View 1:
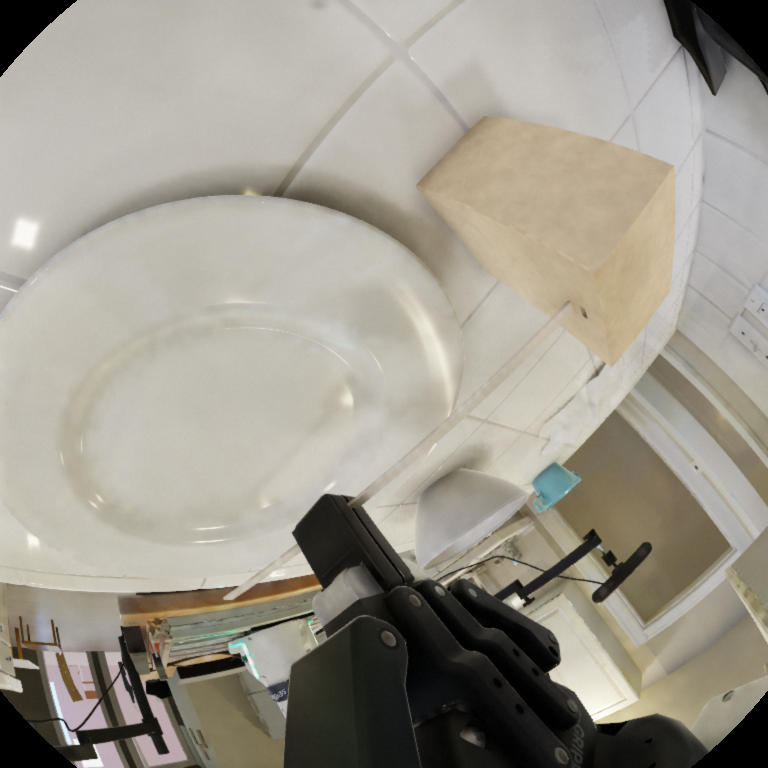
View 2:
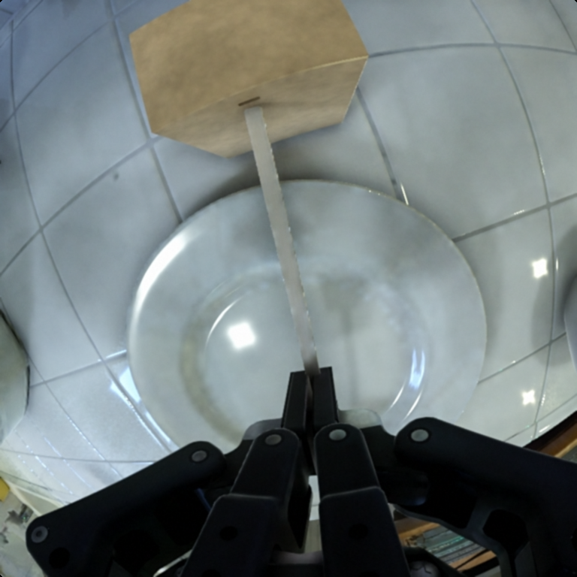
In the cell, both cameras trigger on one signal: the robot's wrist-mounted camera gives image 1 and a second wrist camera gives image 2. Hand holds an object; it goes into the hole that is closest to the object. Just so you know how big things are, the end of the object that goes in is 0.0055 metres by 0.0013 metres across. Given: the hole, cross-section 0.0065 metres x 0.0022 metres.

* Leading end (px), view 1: (570, 305)
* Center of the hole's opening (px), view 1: (583, 312)
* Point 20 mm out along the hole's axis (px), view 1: (539, 363)
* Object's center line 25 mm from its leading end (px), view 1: (511, 364)
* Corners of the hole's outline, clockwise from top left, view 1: (579, 304), (585, 309), (587, 319), (582, 315)
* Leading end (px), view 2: (252, 108)
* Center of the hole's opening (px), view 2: (249, 101)
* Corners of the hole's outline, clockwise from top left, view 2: (237, 104), (259, 96), (260, 98), (239, 106)
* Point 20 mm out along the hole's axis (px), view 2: (270, 164)
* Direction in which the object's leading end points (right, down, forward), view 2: [-0.21, -0.92, -0.32]
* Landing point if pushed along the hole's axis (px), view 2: (251, 105)
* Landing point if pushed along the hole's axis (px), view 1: (572, 303)
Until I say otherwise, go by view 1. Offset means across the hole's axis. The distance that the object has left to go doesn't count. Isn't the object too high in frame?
Yes
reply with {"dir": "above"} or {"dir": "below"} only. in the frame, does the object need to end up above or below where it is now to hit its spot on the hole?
{"dir": "below"}
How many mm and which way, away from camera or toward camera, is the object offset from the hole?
1.6 mm away from the camera.
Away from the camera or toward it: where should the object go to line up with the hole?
Toward it
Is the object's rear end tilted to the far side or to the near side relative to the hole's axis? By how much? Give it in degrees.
5° to the near side
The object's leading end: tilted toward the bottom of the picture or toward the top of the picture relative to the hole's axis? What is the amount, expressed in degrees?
3° down
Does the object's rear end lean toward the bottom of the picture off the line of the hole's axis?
No
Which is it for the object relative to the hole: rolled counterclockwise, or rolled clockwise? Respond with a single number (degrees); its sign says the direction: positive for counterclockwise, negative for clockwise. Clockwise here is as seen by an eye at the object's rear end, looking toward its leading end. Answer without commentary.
2
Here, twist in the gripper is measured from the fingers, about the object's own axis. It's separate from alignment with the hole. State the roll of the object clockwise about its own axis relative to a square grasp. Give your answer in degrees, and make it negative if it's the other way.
-3
